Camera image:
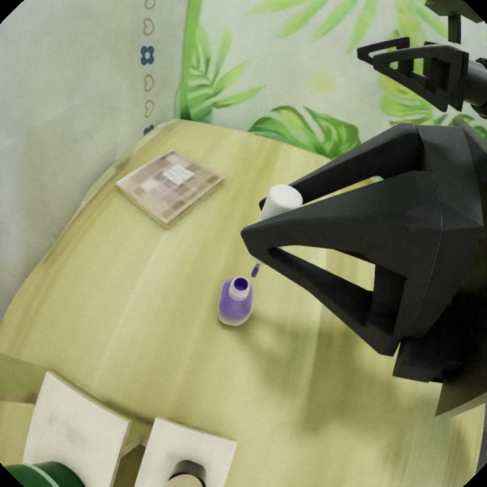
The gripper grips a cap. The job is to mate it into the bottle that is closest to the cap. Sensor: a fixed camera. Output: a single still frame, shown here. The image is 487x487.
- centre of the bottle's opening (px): (241, 284)
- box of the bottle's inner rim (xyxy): [234, 277, 247, 290]
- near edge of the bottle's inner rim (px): (238, 290)
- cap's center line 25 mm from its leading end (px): (262, 254)
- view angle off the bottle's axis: 26°
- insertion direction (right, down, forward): [-0.14, 0.58, 0.81]
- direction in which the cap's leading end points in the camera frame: [-0.16, 0.58, 0.80]
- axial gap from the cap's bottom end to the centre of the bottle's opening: 6.0 mm
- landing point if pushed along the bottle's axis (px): (251, 279)
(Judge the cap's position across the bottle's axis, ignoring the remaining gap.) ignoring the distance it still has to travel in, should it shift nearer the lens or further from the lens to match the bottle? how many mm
nearer the lens, 5.6 mm
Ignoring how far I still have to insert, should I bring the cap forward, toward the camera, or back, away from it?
I should bring it forward.
